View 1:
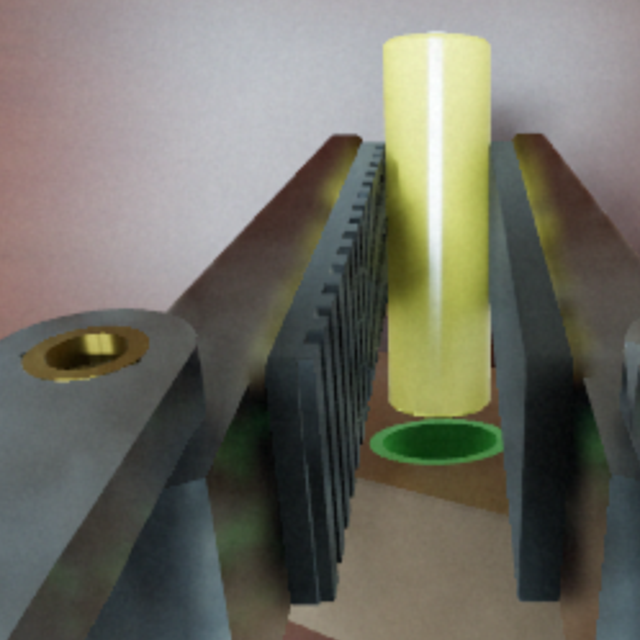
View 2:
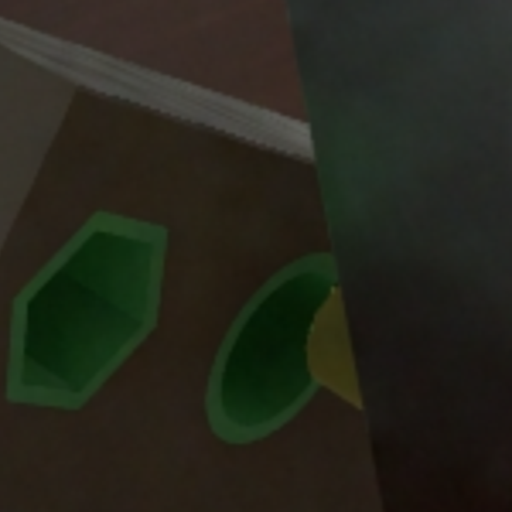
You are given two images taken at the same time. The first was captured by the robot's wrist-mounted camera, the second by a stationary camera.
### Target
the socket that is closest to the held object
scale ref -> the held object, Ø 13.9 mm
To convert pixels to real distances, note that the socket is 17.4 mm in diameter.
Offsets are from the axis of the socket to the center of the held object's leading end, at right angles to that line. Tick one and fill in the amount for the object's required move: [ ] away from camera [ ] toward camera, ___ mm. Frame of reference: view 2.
Away from camera, 6.8 mm
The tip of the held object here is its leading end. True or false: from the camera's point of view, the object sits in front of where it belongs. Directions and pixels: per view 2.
True
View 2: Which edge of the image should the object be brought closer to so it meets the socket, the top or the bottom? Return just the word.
bottom
